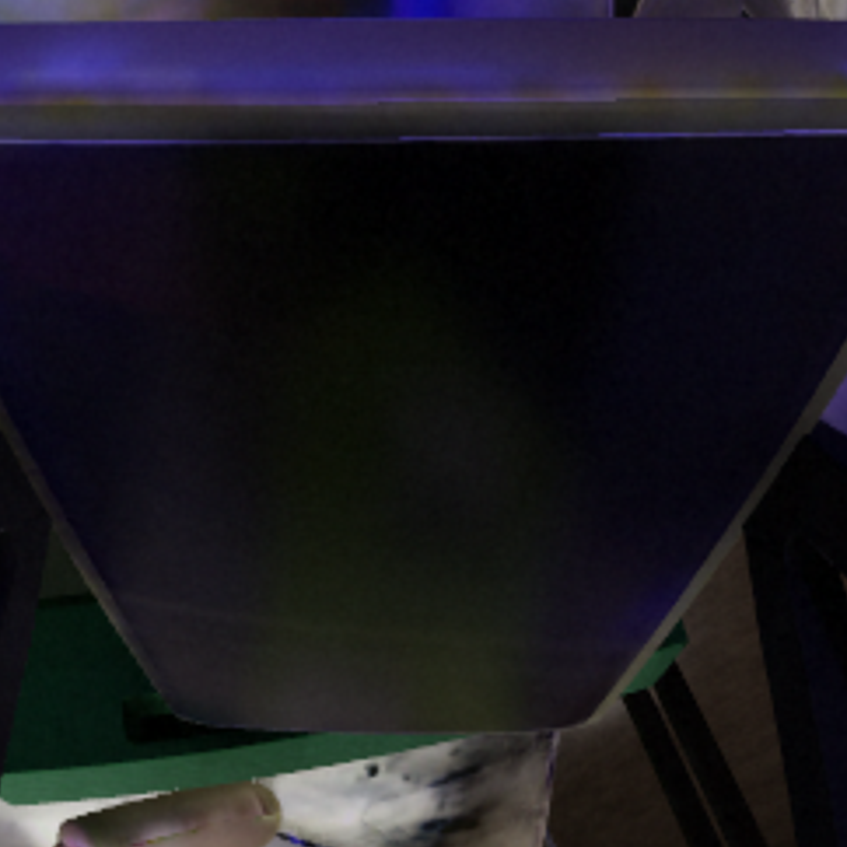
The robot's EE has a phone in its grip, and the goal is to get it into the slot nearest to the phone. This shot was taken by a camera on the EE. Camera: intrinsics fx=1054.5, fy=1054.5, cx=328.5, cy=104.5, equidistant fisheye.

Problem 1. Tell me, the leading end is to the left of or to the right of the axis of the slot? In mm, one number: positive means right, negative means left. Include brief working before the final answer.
Leading end at x=386, y=713, slot at x=326, y=690
Gap along the axis ≈ 0.1 mm
Pushed straight in, it lands at x=386, y=713
Its miss has a component of 59.3 px right
Scale that way ≈ 5.27 px/mm
Offset = 59.3 / 5.27 = 11.3 mm
Answer: 11.3
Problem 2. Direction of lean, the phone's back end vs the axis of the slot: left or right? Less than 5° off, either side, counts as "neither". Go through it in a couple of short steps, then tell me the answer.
Leading end at x=386, y=713
50 mm back along its center line: x=392, y=634
If it were straight, that would be at x=387, y=637
The difference has a component of 4.7 px right
At about 6.77 px/mm, that's 4.7 / 6.77 = 0.7 mm
Its back end leans asin(0.7 / 50) = 1° that way, so its leading end points left
Answer: neither
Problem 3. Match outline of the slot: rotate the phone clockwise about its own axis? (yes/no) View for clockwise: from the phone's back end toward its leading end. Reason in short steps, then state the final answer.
Across its leading end, its midline runs from x=202, y=704 to x=569, y=710
Matched to the slot, that would run from x=203, y=744 to x=562, y=671
So it's rolled about 14° clockwise
Answer: no
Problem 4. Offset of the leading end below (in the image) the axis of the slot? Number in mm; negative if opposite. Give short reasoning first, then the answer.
Leading end at x=386, y=713, slot at x=326, y=690
Gap along the axis ≈ 0.1 mm
Pushed straight in, it lands at x=386, y=713
Its miss has a component of 24.3 px toward the bottom of the picture
Scale that way ≈ 4.84 px/mm
Offset = 24.3 / 4.84 = 5.0 mm
Answer: 5.0
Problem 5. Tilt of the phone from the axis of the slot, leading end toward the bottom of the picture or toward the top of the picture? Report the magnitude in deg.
down, 1°
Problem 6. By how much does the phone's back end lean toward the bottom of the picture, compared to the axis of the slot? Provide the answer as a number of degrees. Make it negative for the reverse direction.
-1
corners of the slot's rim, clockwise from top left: x=120, y=697, x=520, y=622, x=533, y=668, x=126, y=745
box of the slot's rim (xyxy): [120, 622, 533, 745]
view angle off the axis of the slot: 15°
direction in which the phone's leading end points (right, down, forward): [0.03, 0.73, 0.68]
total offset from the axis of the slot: 12.3 mm
